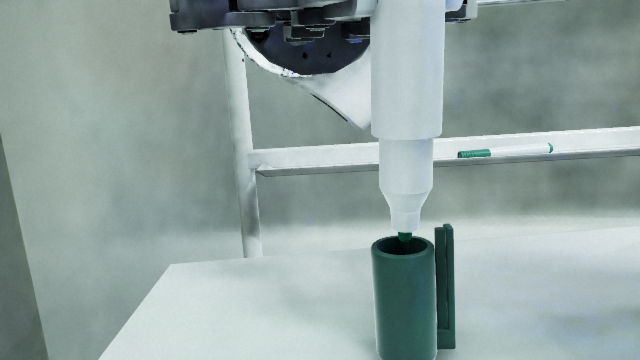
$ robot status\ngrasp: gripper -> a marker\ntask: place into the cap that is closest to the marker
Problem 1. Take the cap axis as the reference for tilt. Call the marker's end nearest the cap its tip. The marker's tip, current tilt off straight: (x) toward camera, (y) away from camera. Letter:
y

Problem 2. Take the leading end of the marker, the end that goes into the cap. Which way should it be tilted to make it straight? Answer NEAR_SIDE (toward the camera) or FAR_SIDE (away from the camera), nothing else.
NEAR_SIDE

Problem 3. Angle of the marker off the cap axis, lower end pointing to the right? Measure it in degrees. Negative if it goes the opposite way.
-2

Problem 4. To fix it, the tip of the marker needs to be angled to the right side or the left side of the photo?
It needs to be angled to the right side.

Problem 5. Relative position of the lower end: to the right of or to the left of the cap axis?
right

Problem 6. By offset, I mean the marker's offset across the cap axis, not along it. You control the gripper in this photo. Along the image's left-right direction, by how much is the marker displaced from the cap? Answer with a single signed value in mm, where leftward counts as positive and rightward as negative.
-0.9 mm

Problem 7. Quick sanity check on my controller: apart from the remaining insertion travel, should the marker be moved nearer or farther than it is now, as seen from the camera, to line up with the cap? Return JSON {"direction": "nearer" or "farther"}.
{"direction": "farther"}

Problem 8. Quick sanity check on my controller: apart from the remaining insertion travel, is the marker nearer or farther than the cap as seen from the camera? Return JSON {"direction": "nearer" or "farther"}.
{"direction": "nearer"}

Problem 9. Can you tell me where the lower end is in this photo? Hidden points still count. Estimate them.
[405, 241]

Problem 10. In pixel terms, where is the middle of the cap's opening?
[401, 245]

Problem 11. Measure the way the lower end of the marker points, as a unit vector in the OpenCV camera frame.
[0.05, 0.95, 0.30]

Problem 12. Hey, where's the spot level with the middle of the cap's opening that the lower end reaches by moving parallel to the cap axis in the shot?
[405, 248]

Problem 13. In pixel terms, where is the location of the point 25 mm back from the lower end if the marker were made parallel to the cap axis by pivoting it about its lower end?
[402, 150]

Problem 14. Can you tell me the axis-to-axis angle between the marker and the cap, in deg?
5

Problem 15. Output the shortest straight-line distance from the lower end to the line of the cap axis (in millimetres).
2.0
